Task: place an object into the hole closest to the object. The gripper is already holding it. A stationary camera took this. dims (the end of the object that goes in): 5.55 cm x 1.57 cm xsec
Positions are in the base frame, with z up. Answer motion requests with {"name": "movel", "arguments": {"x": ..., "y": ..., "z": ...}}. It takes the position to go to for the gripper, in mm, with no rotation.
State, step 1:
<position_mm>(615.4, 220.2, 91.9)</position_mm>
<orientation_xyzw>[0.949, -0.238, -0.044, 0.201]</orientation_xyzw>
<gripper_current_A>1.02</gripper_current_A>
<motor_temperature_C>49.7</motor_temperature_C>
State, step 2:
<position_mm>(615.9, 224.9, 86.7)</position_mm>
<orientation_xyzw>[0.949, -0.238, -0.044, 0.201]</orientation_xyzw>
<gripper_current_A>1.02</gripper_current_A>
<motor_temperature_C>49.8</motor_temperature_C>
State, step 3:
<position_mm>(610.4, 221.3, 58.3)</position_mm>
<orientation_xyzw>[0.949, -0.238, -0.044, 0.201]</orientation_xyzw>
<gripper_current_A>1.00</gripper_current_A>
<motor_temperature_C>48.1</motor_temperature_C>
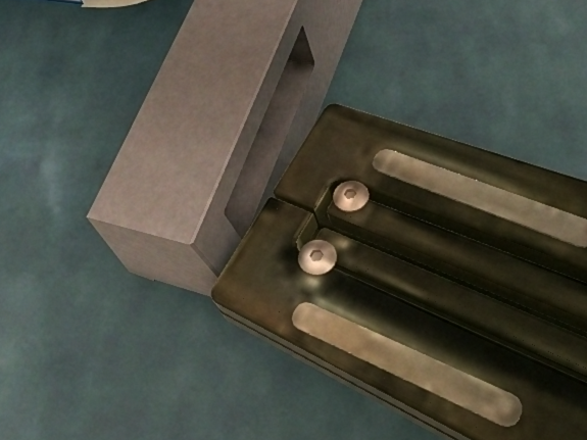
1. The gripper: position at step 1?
(615.4, 220.2, 91.9)
